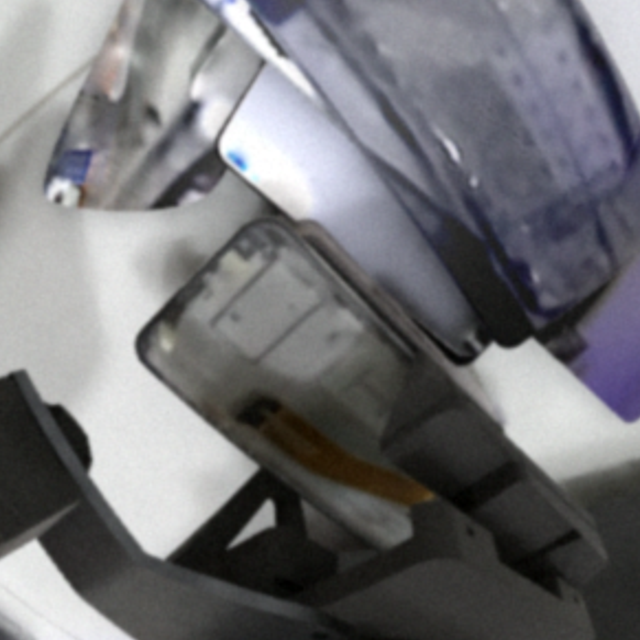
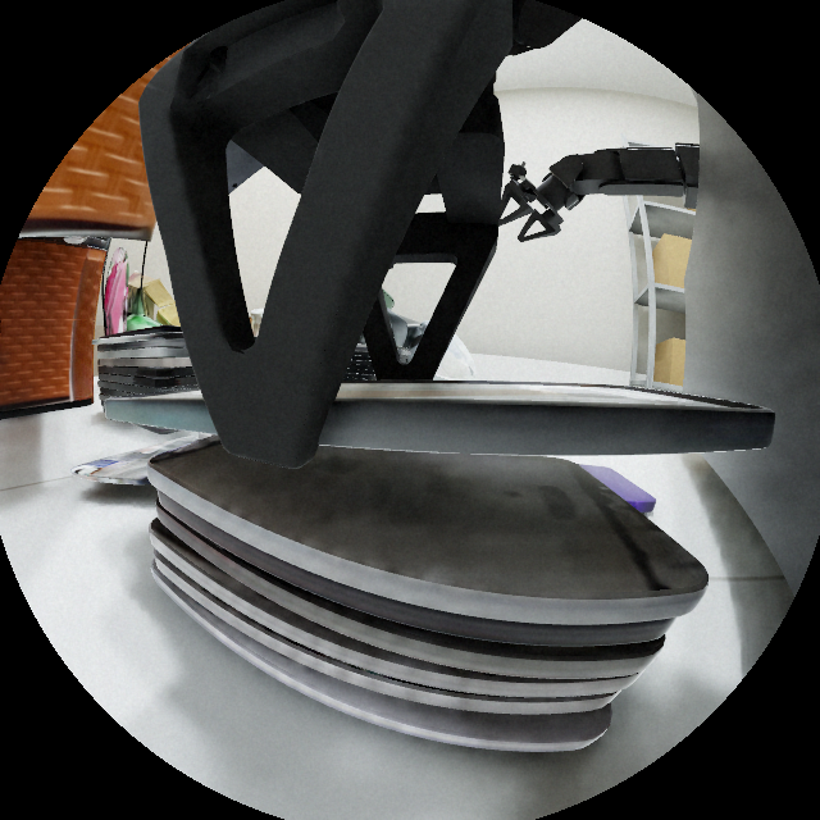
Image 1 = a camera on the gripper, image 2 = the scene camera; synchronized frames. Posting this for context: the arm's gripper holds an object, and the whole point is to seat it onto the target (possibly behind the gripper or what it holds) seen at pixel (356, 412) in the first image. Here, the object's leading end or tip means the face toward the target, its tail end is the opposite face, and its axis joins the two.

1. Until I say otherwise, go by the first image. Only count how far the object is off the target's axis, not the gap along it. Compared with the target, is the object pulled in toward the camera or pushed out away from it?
Pulled in
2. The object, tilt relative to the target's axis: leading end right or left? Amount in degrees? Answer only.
Right, 4°
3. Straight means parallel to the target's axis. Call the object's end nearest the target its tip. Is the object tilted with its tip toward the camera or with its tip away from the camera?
It's tilted 4° with its tip away from the camera.
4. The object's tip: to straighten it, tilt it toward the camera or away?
Toward, by 4°.
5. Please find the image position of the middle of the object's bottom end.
[355, 431]
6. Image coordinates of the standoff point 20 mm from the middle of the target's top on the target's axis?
[357, 447]
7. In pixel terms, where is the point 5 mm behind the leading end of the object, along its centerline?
[355, 439]
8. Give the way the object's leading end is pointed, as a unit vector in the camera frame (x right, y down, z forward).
[0.02, -0.34, 0.94]
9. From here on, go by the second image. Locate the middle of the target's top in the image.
[382, 472]
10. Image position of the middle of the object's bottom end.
[376, 408]
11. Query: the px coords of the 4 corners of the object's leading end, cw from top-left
[99, 418], [246, 395], [621, 400], [788, 448]
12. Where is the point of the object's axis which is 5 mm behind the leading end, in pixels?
[376, 388]
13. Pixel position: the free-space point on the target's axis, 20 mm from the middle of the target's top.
[388, 392]
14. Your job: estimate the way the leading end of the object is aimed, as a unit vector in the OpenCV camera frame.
[0.01, 0.99, 0.13]
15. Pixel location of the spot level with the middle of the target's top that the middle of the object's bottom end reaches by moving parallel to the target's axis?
[373, 467]
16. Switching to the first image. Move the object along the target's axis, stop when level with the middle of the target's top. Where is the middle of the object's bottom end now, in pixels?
[354, 404]
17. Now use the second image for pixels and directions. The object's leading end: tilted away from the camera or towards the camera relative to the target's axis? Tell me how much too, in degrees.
Towards, 1°
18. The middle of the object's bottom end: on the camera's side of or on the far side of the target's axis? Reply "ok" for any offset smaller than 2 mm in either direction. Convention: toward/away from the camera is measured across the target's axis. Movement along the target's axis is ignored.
Far side
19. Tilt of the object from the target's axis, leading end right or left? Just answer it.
Right
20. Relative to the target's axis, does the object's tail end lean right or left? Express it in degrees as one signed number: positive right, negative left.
-5
